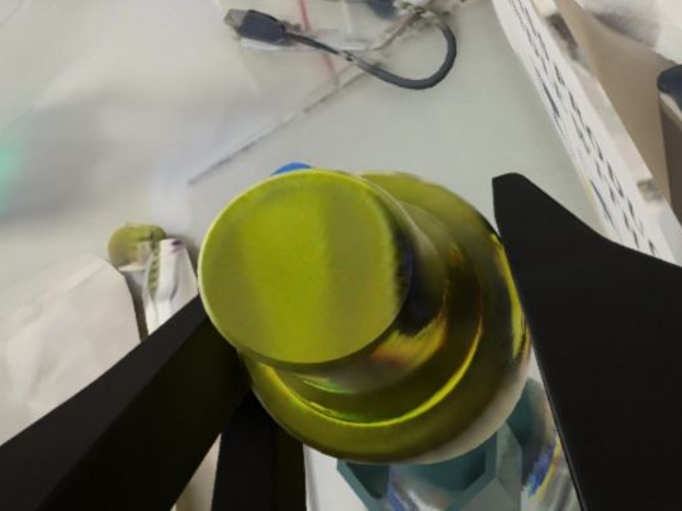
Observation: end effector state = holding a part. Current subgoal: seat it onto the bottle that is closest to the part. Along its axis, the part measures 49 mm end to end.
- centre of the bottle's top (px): (416, 439)
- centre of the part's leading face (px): (408, 336)
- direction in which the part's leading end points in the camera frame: [0.24, 0.27, 0.93]
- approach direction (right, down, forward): [0.31, 0.49, 0.81]

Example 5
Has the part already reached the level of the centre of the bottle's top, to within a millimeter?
no
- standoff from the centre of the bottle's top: 26.3 mm
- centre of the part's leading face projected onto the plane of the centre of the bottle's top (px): (454, 401)

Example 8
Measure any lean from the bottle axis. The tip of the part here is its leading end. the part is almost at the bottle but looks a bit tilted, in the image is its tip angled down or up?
its tip is angled up.

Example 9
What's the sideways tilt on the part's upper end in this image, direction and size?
Right, 3.6°

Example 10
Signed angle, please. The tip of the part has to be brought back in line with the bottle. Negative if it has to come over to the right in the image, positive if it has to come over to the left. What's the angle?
-3.6°

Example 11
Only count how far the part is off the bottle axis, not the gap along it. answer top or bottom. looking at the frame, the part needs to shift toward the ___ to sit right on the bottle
bottom

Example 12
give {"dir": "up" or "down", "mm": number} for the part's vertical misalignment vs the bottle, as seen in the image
{"dir": "up", "mm": 4.7}
